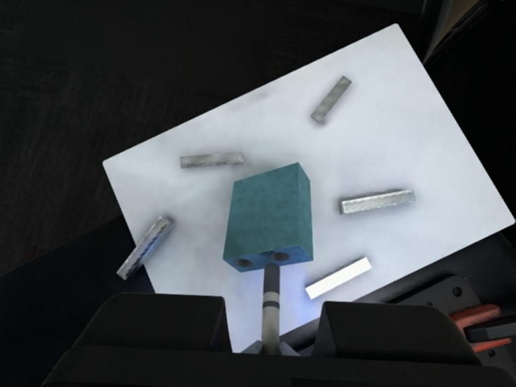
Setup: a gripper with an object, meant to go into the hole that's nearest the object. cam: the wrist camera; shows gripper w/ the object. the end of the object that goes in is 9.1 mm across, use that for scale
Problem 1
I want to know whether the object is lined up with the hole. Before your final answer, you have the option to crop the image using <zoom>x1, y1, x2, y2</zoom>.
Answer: <zoom>220, 230, 320, 330</zoom>
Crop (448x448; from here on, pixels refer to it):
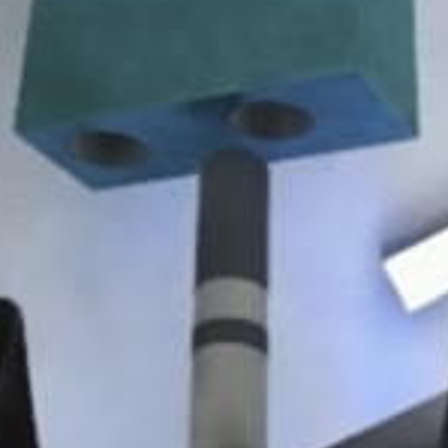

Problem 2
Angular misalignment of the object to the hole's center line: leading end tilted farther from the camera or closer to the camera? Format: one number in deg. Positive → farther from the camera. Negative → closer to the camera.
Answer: 7.9

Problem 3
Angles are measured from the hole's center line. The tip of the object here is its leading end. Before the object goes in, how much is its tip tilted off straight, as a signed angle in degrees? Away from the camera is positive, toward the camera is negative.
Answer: +7.9°

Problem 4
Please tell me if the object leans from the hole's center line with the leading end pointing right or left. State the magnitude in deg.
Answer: Left, 1.0°

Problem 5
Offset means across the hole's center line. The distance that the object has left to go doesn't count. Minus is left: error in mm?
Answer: -4.6 mm

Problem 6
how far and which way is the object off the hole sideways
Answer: 4.6 mm left

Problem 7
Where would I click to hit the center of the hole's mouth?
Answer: [270, 121]

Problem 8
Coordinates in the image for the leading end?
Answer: [234, 165]

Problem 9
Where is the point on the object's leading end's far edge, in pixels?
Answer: [234, 184]

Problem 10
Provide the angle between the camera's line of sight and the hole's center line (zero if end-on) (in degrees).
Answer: 64.2°

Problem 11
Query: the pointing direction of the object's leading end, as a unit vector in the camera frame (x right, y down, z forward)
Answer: [0.05, -0.71, 0.71]

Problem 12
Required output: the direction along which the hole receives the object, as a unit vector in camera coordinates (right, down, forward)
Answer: [0.07, -0.80, 0.60]

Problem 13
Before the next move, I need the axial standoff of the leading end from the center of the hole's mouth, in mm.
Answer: 6.6 mm

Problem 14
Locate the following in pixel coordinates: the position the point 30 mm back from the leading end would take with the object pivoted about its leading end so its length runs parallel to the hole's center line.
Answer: [224, 404]

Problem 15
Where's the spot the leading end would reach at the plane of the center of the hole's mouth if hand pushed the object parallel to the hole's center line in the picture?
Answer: [236, 118]
